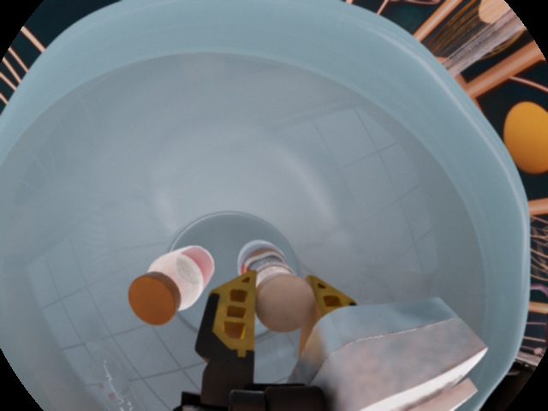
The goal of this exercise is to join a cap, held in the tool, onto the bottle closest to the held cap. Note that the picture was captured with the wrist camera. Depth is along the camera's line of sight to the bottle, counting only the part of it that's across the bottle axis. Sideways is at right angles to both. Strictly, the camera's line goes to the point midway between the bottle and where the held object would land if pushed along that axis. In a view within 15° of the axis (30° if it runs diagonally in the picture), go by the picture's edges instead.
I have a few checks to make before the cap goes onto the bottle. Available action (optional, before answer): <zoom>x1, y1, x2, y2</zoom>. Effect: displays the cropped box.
<zoom>240, 230, 340, 330</zoom>
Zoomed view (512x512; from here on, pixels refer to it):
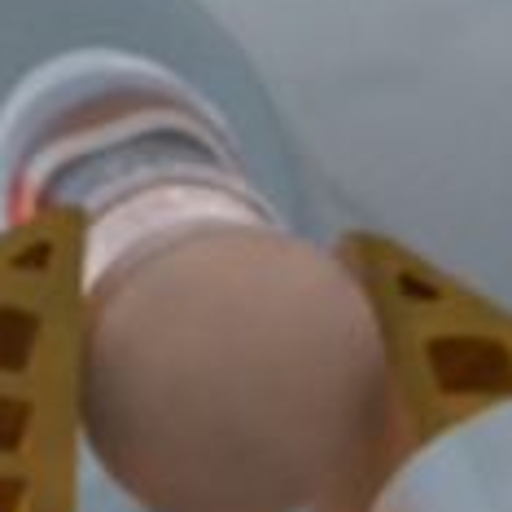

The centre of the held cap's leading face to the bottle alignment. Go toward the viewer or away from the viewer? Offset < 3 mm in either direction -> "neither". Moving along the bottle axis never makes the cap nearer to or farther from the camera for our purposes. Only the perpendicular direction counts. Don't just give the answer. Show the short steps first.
Leading end at x=215, y=360, bottle at x=192, y=320
Gap along the axis ≈ 18.0 mm
Pushed straight on, it lands at x=191, y=319
Its miss has a component of 1.3 px toward the viewer
Scale that way ≈ 6.58 px/mm
Offset = 1.3 / 6.58 = 0.2 mm
Answer: neither
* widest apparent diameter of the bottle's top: 243 px
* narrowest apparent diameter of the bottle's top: 224 px
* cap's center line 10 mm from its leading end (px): x=231, y=377
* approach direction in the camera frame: [-0.15, 0.10, 0.98]
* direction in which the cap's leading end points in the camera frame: [-0.15, 0.23, 0.96]
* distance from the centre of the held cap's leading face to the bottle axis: 0.2 mm
